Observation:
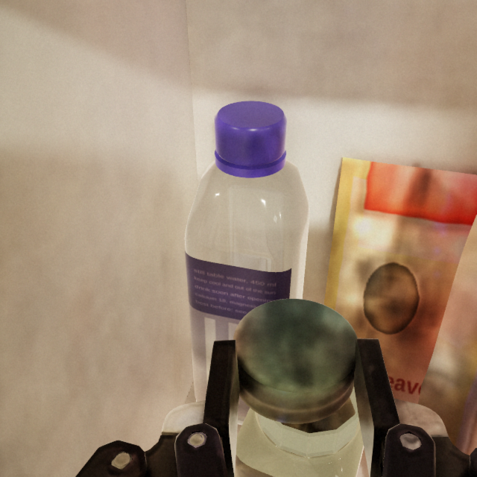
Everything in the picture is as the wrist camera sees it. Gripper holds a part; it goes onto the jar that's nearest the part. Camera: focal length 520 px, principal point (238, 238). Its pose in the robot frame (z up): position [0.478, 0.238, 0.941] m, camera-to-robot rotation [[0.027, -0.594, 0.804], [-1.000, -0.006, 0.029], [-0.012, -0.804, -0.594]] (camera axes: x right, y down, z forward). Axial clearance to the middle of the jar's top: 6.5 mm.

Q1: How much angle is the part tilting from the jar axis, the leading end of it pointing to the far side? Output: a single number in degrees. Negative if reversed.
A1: -1.3
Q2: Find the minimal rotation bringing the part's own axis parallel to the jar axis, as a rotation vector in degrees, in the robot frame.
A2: [0, -1, 0]
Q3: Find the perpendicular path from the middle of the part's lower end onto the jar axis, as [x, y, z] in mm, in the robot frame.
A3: [-2.9, -6.2, 0.0]
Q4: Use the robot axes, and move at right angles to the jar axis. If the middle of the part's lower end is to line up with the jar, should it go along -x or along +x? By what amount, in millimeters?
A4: 2.9 mm -x
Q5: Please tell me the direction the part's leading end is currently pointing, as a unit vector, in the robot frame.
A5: [-0.02, -0.01, -1.00]
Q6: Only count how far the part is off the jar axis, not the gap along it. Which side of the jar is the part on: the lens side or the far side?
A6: the far side
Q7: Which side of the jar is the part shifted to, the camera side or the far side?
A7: The far side, 2.0 mm.
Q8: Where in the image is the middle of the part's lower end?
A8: (292, 370)
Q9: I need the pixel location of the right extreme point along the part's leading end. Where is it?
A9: (356, 378)
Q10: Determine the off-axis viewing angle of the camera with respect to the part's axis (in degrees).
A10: 40.9
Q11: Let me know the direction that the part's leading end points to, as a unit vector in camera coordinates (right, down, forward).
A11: [0.02, 0.82, 0.57]
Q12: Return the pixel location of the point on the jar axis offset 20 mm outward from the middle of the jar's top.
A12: (313, 351)
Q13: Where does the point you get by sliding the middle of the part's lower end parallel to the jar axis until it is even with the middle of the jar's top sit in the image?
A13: (291, 382)
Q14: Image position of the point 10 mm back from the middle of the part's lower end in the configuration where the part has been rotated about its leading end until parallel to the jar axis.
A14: (294, 352)
